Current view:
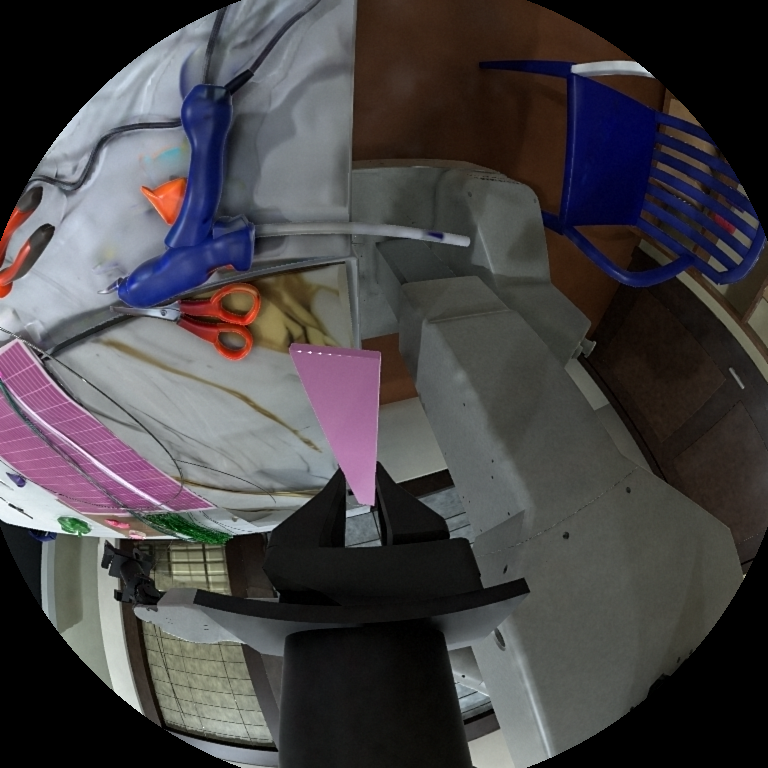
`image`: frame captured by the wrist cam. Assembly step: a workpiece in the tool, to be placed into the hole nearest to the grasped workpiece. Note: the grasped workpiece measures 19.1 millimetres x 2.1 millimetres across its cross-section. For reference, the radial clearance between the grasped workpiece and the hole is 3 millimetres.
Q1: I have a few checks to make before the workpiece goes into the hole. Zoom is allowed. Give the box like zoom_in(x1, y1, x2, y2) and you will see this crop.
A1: zoom_in(330, 450, 430, 550)
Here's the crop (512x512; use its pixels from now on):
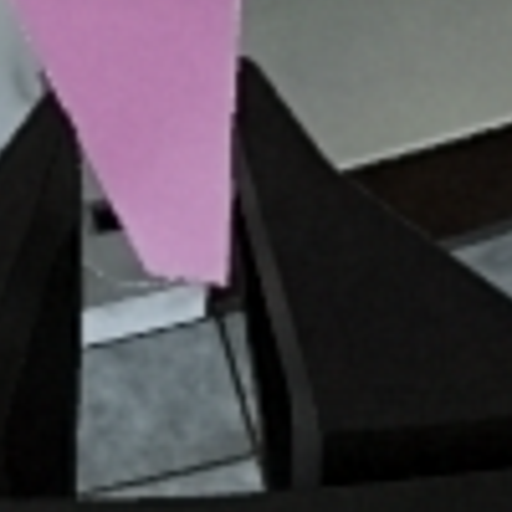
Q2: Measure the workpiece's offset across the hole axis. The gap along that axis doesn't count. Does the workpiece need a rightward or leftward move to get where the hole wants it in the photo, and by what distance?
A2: Leftward, 12.5 mm
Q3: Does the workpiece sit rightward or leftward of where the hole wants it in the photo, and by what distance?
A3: Rightward, 12.5 mm
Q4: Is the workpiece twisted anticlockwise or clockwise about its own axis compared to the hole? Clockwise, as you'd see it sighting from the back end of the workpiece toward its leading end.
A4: clockwise
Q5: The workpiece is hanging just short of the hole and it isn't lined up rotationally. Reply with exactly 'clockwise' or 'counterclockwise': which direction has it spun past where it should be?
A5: clockwise
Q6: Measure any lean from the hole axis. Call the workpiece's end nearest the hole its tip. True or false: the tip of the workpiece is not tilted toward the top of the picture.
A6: True
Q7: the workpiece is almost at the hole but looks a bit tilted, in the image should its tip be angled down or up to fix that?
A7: its tip should be angled up.
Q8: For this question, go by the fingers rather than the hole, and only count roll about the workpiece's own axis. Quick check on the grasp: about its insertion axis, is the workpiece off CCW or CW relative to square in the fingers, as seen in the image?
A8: CW
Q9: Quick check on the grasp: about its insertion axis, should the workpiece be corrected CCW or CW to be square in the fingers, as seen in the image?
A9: CCW
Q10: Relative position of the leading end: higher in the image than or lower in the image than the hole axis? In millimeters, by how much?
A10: 17.7 mm lower
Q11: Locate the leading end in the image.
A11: (187, 275)
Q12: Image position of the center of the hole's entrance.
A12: (139, 209)
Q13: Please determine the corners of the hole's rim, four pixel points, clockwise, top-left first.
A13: (89, 204), (182, 185), (189, 214), (95, 233)
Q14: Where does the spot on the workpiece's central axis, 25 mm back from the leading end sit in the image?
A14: (184, 265)
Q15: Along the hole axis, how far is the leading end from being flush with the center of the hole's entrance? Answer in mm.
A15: Can't tell exactly when looking along the axis: roughly 14 to 53 mm. A look from the side would settle it.
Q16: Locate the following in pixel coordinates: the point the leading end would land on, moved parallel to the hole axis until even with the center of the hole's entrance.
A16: (186, 276)
